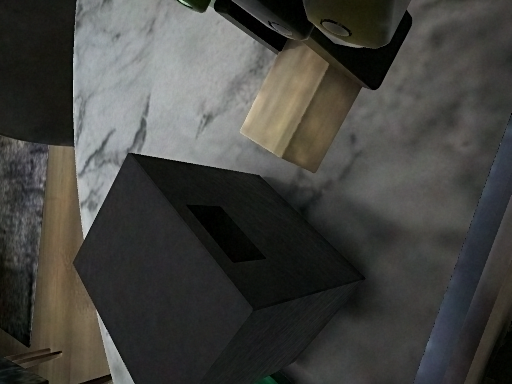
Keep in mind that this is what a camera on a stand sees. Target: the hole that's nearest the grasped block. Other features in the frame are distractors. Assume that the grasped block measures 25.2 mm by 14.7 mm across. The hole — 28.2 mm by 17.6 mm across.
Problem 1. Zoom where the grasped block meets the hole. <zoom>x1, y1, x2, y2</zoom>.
<zoom>70, 20, 360, 310</zoom>
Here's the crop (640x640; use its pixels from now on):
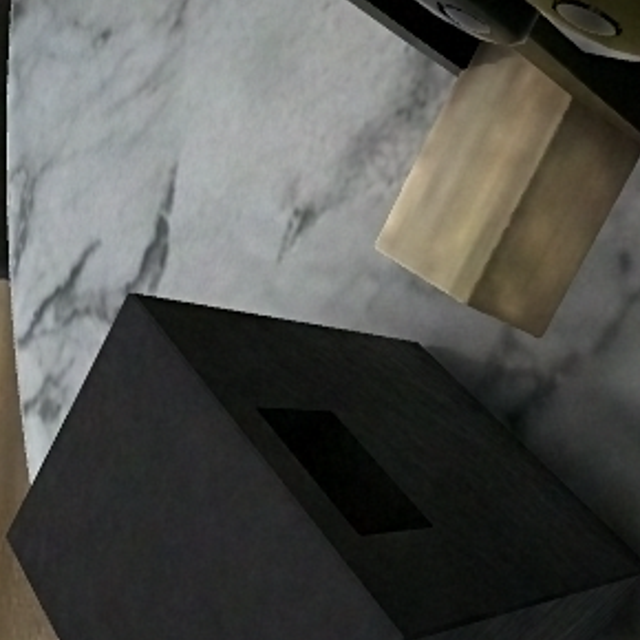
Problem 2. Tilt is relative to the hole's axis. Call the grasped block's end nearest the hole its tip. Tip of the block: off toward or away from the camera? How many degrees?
Toward, 10°
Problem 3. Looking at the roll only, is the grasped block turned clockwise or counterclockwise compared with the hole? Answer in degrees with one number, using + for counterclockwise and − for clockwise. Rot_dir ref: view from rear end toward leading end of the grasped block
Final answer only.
-18
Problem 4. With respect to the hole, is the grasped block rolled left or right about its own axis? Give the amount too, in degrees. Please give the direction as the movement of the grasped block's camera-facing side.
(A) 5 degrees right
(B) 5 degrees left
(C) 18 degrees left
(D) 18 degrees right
C
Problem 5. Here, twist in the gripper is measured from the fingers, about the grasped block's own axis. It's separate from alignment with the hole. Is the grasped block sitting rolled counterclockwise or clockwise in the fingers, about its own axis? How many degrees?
clockwise, 11 degrees
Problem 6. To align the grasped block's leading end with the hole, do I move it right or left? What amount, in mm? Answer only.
right, 0.7 mm
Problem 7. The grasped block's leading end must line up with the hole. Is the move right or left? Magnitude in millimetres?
right, 0.7 mm
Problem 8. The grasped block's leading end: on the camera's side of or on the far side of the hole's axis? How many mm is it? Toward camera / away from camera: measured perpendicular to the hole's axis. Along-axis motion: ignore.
camera's side, 1.5 mm
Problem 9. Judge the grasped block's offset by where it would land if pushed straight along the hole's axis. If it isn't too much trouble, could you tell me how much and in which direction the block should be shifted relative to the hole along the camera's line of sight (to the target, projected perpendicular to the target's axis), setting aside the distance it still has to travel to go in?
1.5 mm away from the camera
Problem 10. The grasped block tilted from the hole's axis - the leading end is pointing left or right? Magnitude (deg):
right, 6 degrees
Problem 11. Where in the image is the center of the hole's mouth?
x=344, y=466
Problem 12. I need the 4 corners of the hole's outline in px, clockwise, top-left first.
x=254, y=406, x=332, y=411, x=434, y=527, x=359, y=536
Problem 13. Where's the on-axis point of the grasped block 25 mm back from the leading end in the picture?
x=539, y=126
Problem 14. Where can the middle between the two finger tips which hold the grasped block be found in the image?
x=607, y=53
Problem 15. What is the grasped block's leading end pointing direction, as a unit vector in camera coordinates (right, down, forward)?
[-0.45, 0.88, 0.17]
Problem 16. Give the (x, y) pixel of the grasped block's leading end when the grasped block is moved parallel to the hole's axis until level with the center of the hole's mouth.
x=338, y=468
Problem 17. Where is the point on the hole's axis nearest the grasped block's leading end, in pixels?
x=458, y=292
